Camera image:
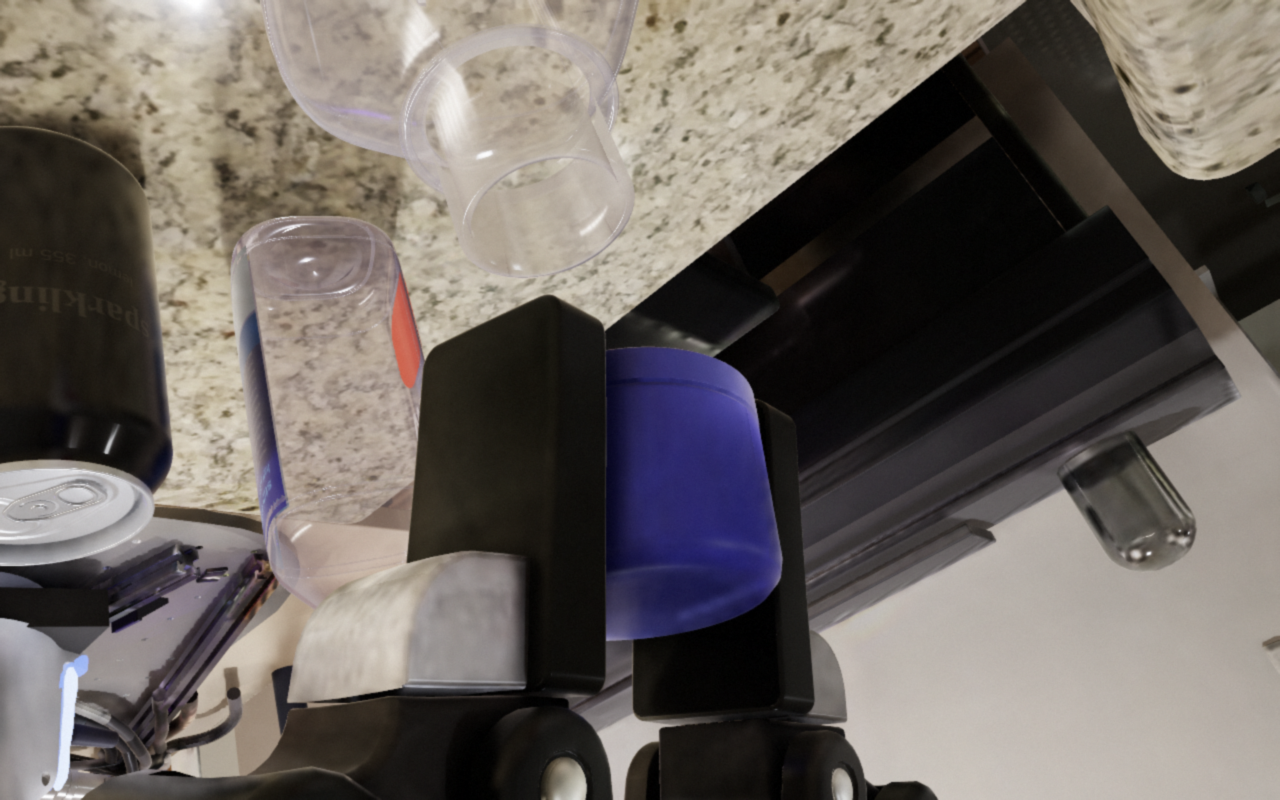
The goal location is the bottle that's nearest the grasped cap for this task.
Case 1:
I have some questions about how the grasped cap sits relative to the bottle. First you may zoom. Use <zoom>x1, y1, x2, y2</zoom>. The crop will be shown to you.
<zoom>210, 0, 890, 680</zoom>
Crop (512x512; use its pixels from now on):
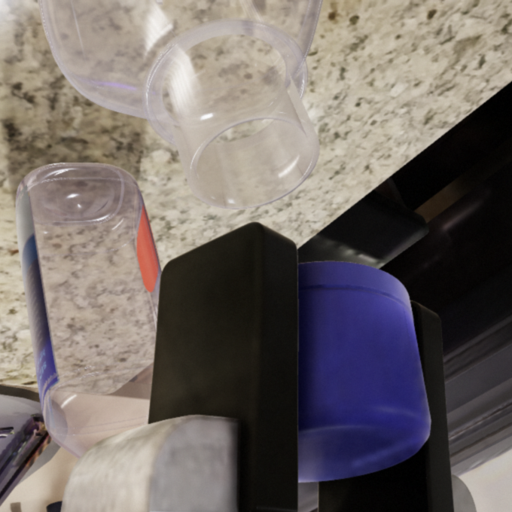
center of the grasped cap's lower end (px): (313, 313)
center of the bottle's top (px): (254, 164)
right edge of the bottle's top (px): (319, 140)
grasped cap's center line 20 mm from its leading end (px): (327, 434)
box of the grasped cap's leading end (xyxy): [215, 259, 409, 355]
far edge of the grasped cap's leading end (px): (327, 353)
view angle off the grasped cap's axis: 61°
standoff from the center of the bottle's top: 33.6 mm
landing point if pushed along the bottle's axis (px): (255, 158)
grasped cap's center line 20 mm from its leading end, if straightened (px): (356, 428)

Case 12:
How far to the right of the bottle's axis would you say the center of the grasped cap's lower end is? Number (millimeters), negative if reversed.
0.5

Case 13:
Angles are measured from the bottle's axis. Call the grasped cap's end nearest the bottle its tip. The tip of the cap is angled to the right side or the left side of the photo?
It is angled to the right side.

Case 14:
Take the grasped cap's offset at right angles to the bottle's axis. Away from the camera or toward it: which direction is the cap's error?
Toward the camera.

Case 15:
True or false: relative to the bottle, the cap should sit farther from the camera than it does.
True

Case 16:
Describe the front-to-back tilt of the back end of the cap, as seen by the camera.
Leaning toward the camera

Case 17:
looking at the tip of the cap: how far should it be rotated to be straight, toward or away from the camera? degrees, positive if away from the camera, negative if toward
-2°
